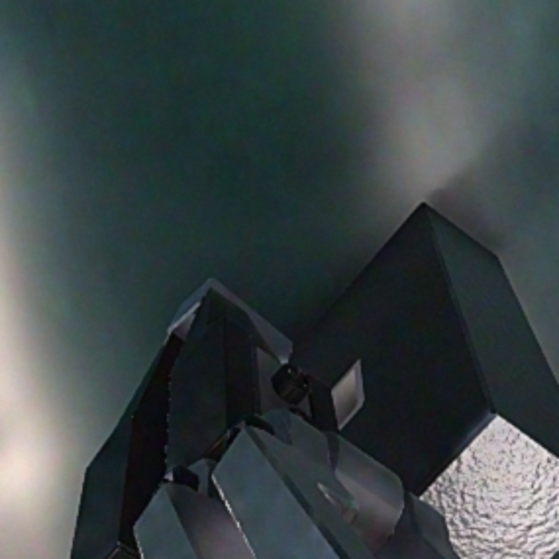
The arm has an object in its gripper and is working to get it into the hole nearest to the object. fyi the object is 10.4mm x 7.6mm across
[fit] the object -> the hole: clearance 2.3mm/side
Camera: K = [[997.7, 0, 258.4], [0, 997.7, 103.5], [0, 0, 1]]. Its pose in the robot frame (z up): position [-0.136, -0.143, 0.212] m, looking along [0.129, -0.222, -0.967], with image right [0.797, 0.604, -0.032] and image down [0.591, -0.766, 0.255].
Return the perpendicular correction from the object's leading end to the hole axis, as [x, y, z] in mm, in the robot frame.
[0.0, -1.0, -1.4]
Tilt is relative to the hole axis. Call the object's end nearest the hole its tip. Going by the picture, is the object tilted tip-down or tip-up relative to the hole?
tip-down
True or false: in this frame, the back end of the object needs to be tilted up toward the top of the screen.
False
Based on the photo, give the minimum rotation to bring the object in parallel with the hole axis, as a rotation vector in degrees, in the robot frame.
[0, 2, 3]
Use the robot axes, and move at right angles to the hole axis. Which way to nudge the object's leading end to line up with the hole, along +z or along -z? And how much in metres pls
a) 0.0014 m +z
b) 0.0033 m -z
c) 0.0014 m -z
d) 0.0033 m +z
c
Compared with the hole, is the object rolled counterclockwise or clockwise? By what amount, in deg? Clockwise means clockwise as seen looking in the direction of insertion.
18 degrees clockwise
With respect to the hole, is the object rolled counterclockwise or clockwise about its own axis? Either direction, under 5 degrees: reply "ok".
clockwise
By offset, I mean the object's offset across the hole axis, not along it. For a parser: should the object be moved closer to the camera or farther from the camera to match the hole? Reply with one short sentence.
It should be moved farther from the camera.
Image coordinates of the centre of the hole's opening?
[330, 415]
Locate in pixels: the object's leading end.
[272, 373]
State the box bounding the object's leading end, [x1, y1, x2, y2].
[249, 344, 295, 402]
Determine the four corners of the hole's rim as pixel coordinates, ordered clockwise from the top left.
[354, 368], [358, 405], [304, 464], [304, 424]
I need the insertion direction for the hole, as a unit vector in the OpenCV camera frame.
[0.80, 0.59, 0.13]
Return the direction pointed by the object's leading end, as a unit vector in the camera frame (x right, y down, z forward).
[0.76, 0.64, 0.10]
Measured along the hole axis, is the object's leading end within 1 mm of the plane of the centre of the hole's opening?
no
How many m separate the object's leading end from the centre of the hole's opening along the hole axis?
0.0137 m
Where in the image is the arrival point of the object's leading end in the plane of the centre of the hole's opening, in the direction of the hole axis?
[333, 416]
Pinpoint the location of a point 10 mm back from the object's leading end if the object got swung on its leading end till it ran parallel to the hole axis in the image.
[227, 342]
